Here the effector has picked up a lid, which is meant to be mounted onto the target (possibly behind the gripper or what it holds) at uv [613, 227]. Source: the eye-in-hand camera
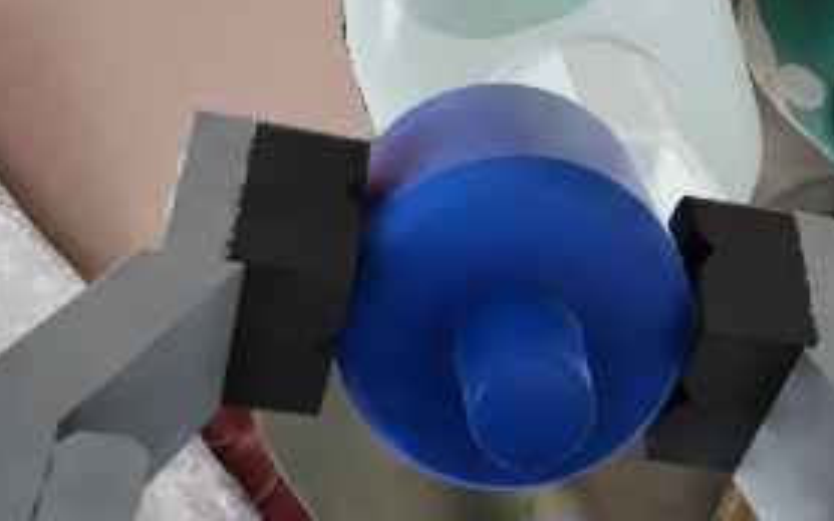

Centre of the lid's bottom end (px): (495, 227)
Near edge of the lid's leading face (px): (452, 86)
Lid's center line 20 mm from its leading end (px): (512, 312)
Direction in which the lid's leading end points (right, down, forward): [-0.14, -0.23, 0.96]
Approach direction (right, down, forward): [-0.18, -0.37, 0.91]
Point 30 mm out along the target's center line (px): (677, 404)
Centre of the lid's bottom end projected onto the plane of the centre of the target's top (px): (489, 200)
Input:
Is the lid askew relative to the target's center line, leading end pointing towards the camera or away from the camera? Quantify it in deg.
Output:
9° away
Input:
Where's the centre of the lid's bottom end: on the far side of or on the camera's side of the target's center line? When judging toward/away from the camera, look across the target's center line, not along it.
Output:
Camera's side
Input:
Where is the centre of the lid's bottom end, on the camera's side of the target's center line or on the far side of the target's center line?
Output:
Camera's side
